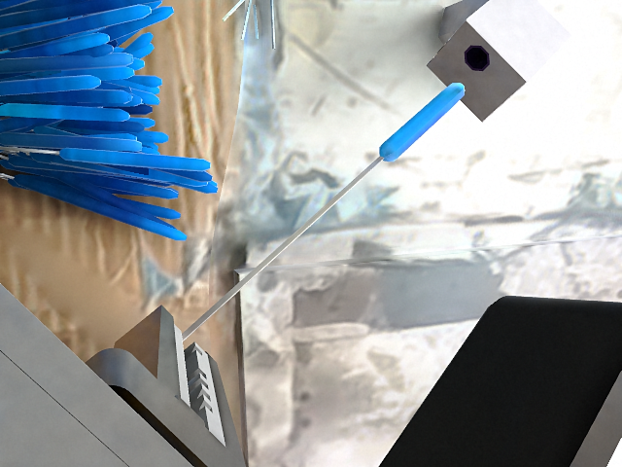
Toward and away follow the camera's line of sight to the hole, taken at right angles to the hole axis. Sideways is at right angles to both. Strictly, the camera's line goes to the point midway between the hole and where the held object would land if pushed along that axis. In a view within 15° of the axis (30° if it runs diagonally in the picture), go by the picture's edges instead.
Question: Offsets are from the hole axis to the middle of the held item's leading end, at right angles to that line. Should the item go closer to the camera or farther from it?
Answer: Farther
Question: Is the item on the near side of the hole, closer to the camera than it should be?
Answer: Yes
